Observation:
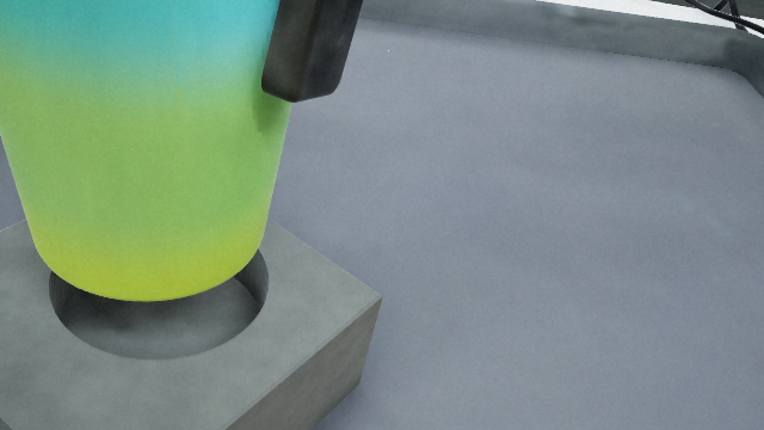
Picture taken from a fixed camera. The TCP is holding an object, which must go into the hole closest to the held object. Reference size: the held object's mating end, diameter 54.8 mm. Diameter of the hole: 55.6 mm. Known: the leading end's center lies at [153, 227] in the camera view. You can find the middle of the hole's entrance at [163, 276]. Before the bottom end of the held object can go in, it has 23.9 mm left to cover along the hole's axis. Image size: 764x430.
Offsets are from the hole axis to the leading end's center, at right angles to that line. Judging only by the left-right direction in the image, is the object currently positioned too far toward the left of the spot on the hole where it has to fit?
Yes

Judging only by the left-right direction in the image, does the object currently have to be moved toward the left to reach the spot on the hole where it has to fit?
No

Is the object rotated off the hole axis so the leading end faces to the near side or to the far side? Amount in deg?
1° to the near side

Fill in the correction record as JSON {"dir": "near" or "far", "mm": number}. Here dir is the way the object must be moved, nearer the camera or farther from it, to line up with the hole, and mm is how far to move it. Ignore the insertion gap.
{"dir": "far", "mm": 7}

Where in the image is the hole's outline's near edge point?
[164, 359]

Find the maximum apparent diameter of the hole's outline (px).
220

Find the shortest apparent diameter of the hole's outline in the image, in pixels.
150

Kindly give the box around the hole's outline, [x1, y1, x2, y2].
[48, 209, 269, 359]

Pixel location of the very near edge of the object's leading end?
[154, 306]

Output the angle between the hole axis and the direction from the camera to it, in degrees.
45

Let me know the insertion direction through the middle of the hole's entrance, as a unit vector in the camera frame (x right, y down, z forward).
[-0.18, 0.76, 0.62]

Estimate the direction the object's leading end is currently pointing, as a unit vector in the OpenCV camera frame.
[-0.17, 0.77, 0.62]

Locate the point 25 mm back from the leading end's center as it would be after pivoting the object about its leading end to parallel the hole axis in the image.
[152, 140]

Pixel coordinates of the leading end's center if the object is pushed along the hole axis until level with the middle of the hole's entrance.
[154, 296]
